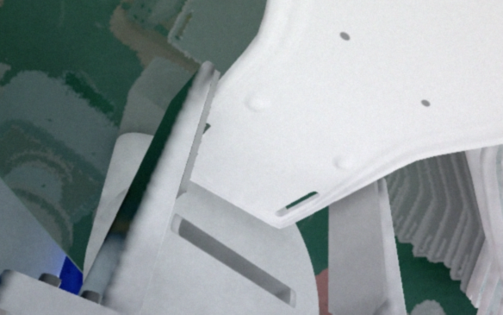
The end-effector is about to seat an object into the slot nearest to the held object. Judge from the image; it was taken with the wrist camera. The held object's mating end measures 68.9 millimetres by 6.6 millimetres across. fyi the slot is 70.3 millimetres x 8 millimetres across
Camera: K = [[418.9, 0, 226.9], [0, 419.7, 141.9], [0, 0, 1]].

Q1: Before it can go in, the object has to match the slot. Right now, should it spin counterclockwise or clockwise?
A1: clockwise

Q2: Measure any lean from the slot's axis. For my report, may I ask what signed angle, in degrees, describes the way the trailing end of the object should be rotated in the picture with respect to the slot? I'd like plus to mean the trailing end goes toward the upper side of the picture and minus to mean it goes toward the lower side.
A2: -4.1°

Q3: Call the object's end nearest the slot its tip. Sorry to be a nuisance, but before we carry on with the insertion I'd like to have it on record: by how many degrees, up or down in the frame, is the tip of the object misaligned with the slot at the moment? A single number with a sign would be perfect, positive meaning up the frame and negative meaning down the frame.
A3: -4.1°

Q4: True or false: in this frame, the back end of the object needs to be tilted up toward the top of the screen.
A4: False

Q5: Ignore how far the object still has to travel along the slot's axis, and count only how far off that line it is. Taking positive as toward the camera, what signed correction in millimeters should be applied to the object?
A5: -7.7 mm

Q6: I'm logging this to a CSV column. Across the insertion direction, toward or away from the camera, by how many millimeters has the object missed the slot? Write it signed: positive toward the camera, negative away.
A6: 7.7

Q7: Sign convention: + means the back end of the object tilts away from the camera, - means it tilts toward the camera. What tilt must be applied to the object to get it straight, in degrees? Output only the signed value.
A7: +5.2

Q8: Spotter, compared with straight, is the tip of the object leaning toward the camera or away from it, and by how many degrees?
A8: Away from the camera, 5.2°

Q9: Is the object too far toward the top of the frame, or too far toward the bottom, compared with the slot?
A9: Too far toward the top

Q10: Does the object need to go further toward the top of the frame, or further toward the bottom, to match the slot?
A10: Further toward the bottom

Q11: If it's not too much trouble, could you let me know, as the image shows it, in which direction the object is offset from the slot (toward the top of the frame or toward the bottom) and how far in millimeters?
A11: Toward the top of the frame, 31.2 mm
